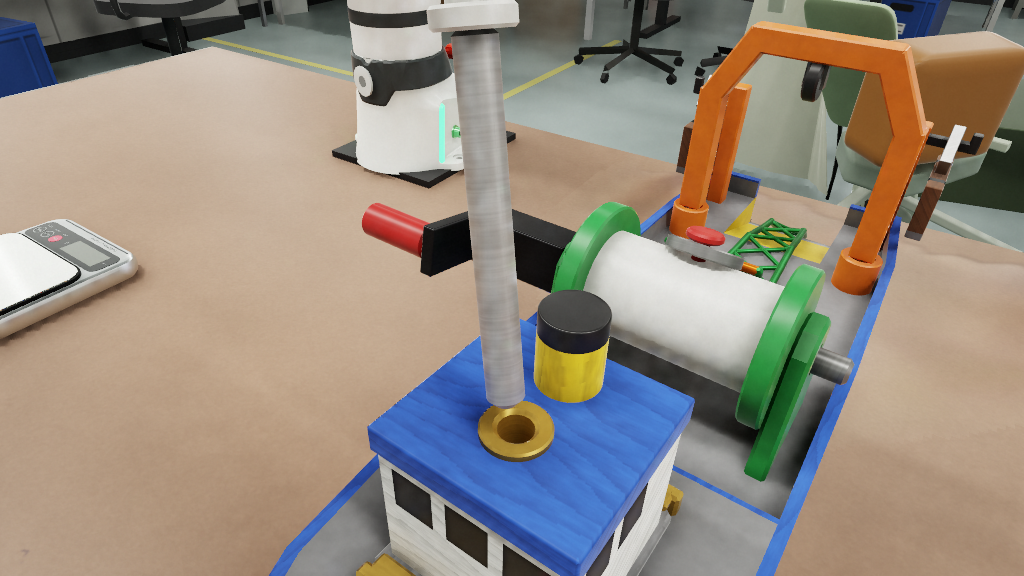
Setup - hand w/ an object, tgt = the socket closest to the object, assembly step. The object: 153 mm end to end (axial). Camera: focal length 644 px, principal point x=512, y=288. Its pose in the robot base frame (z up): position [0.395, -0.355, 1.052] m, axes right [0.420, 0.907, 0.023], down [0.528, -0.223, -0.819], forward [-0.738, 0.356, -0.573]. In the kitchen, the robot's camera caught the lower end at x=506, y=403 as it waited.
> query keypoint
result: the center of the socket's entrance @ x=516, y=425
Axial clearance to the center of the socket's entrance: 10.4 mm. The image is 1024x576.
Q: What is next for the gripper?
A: Tilt the object's rear end 6 degrees right and 13 degrees closer to the camera, pivoting on its lower end. Move the object 2 mm right and 4 mm farther from the camera. Then guide it straight in.
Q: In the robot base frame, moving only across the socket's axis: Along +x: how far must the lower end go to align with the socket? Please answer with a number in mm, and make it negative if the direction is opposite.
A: -2
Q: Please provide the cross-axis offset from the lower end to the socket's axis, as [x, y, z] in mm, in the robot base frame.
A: [-2.2, 3.6, 0.0]
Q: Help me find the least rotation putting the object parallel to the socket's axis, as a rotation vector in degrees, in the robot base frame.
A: [1, 14, 0]
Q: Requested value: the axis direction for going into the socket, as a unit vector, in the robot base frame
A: [0.00, 0.00, -1.00]
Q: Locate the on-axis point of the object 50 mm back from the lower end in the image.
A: x=485, y=162
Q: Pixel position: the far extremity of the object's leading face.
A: x=507, y=393
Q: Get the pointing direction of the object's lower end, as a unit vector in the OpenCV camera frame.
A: [0.07, 0.92, 0.37]
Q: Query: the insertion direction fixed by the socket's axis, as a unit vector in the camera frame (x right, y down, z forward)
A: [-0.02, 0.82, 0.57]
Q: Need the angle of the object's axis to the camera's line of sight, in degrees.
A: 58 degrees
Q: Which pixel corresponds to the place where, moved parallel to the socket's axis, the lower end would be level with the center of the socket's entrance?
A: x=505, y=437
